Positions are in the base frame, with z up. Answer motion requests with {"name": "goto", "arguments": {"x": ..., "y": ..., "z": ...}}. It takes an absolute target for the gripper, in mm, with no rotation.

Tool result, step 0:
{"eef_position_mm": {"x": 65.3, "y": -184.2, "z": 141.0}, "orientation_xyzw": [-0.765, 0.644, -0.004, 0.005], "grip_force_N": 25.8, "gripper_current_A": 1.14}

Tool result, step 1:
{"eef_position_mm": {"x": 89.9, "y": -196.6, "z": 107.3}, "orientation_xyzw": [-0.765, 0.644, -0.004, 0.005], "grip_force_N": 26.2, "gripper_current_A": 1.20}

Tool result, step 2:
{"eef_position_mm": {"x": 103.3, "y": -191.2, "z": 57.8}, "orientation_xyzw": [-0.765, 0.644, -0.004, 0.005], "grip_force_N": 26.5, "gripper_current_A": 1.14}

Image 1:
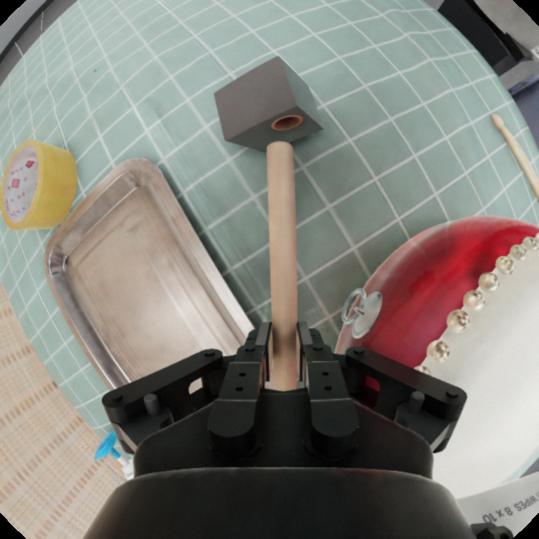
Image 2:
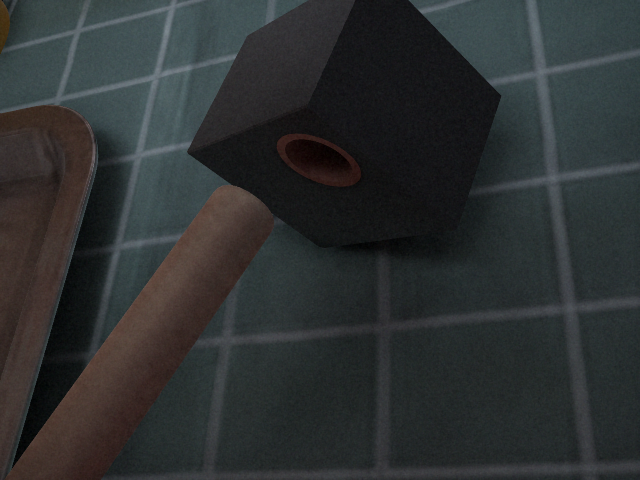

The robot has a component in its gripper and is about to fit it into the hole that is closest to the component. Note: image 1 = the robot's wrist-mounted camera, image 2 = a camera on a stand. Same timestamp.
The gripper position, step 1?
{"x": 89.9, "y": -196.6, "z": 107.3}
